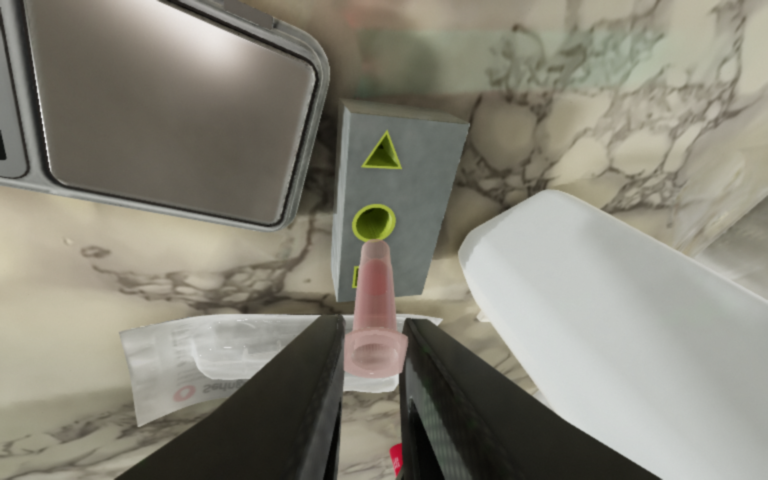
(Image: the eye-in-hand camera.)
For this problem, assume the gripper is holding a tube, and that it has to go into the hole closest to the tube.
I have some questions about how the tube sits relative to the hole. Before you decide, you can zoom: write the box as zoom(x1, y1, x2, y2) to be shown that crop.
zoom(260, 120, 470, 330)
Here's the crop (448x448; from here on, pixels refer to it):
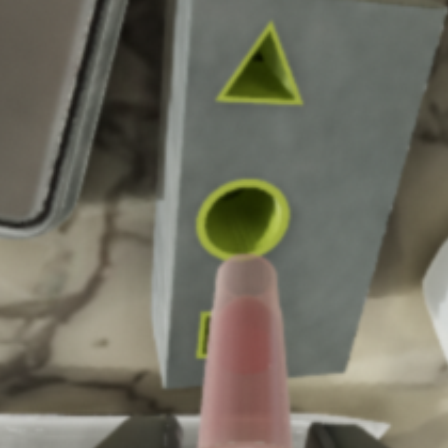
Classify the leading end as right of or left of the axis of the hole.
left
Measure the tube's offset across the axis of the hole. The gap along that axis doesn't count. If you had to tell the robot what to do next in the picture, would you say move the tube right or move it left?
I'd say move it right.
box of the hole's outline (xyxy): [205, 187, 281, 254]
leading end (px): [246, 277]
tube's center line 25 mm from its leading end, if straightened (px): [306, 426]
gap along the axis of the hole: 19.9 mm
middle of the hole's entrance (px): [243, 221]
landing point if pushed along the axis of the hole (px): [217, 203]
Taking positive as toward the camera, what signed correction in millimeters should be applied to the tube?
-5.1 mm
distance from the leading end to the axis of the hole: 5.8 mm
